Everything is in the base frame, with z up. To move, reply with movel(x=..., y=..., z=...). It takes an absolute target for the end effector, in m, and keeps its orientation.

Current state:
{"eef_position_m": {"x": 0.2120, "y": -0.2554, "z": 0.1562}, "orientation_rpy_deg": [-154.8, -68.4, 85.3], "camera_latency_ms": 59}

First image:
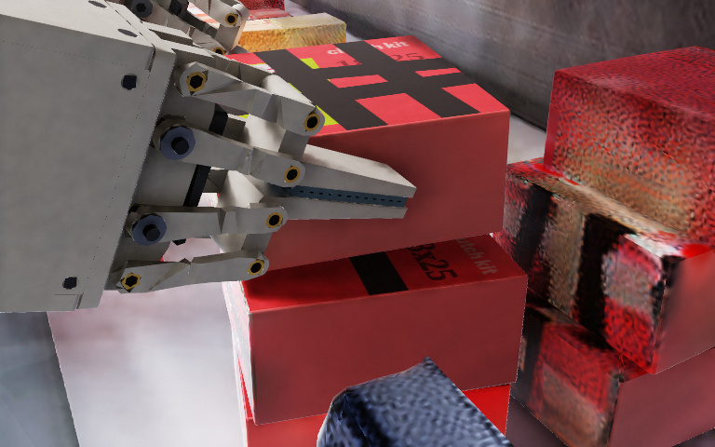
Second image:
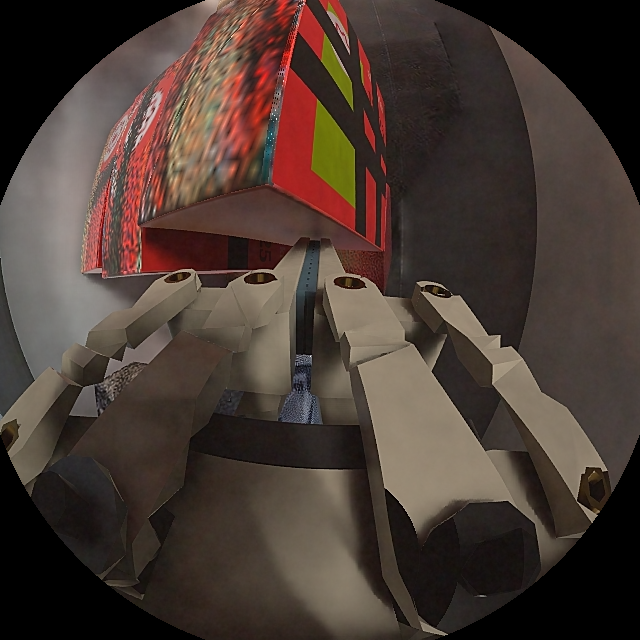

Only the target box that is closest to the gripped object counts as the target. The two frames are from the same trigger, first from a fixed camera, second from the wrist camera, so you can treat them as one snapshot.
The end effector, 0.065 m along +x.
movel(x=0.2770, y=-0.2554, z=0.1562)
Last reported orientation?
[-154.8, -68.4, 85.3]
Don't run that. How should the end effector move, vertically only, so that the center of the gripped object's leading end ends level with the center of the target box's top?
movel(x=0.2120, y=-0.2554, z=0.1439)
